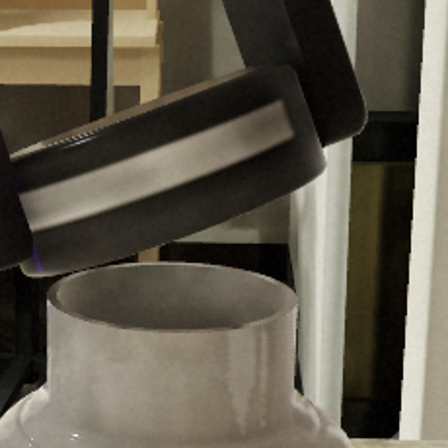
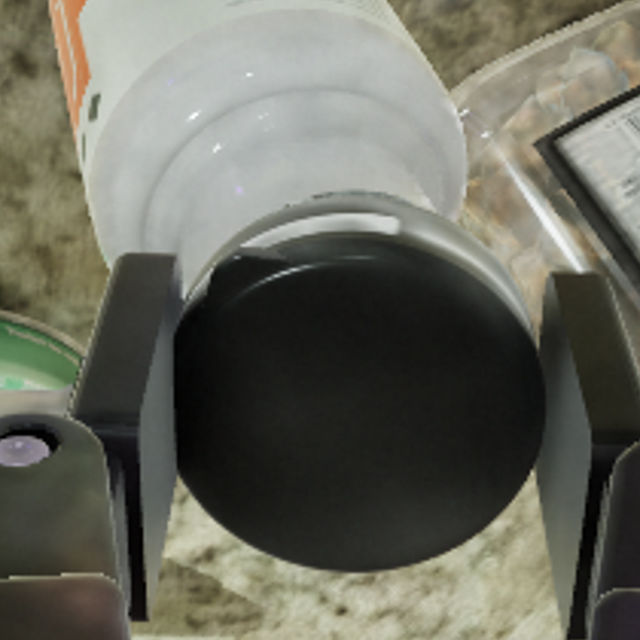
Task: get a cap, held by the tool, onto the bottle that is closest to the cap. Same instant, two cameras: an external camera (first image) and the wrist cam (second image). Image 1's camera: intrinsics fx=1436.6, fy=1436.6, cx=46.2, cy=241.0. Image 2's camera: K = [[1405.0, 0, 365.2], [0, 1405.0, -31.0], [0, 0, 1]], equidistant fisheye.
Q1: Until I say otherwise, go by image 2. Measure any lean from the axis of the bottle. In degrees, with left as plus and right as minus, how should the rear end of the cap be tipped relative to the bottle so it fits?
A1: -12°
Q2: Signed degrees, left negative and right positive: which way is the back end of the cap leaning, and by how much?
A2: -12°
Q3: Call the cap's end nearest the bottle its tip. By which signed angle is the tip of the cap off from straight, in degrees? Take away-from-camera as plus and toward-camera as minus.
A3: +18°
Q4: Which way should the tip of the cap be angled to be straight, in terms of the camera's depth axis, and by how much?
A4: Toward the camera, 18°
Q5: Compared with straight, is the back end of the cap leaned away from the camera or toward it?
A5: Toward the camera
